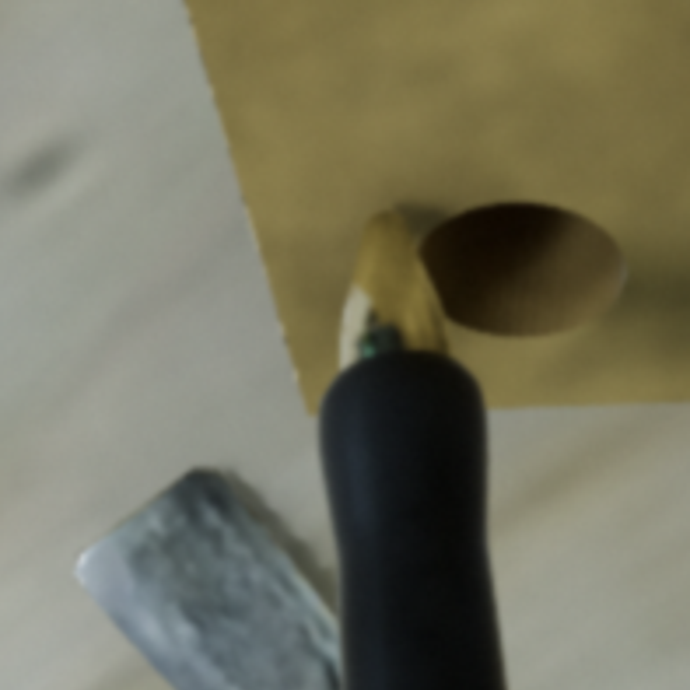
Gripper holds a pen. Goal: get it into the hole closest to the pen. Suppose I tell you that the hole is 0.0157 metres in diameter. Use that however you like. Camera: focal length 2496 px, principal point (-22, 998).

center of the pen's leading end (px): (384, 220)
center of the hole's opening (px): (518, 272)
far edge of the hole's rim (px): (508, 337)
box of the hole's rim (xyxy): [413, 202, 625, 337]
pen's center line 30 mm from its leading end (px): (415, 587)
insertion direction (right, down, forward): [0.17, -0.92, 0.36]
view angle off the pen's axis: 56.0 degrees
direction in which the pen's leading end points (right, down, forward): [-0.02, -0.95, 0.30]
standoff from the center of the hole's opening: 1.2 mm
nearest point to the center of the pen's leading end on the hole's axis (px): (517, 285)
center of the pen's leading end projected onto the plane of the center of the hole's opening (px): (386, 207)
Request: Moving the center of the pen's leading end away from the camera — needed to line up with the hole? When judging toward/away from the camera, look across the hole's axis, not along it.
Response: yes
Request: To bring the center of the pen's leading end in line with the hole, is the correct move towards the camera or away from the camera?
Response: away
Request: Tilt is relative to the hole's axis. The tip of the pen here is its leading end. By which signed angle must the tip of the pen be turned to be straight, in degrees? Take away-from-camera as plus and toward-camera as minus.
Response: +4.9°
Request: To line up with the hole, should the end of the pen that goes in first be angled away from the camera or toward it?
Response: away
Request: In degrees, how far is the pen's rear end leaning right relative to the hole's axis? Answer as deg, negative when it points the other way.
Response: 10.6
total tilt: 11.7 degrees
